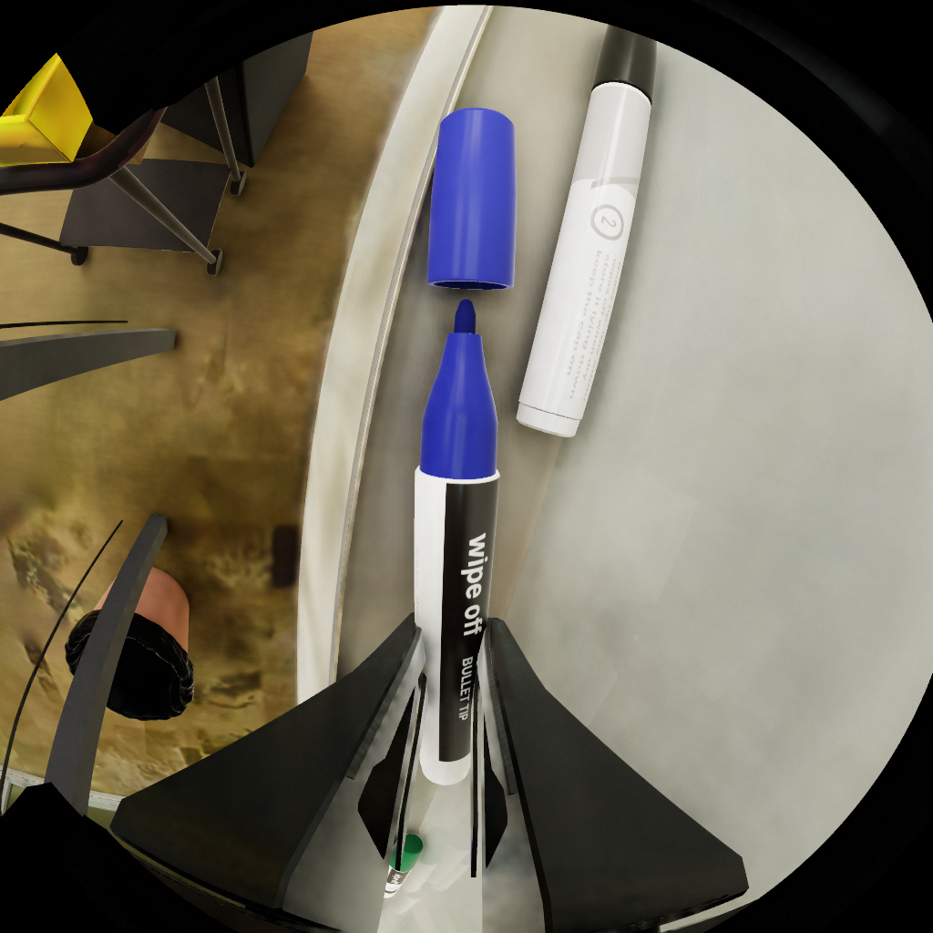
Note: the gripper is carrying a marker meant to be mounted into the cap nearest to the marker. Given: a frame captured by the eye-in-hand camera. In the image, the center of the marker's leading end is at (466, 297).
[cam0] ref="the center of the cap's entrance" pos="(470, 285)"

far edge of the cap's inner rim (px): (470, 288)
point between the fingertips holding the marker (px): (452, 636)
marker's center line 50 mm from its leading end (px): (454, 539)
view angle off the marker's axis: 79 degrees
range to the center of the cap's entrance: 8.6 cm
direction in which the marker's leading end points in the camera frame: [0.05, -0.97, -0.23]
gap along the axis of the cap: 3 mm
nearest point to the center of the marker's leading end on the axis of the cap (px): (469, 299)
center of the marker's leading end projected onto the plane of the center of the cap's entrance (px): (467, 282)
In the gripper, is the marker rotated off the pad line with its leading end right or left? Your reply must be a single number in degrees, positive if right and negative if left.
0
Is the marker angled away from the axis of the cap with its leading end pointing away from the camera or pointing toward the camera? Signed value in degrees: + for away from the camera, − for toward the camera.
7
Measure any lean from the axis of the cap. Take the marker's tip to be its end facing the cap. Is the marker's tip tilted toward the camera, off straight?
No.
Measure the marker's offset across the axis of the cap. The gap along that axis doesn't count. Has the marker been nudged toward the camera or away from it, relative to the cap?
Toward it
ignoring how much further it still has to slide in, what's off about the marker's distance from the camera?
it's too close
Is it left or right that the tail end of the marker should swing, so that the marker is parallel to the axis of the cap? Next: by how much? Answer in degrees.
0 degrees
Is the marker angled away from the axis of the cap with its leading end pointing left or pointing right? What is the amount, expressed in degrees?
0 degrees
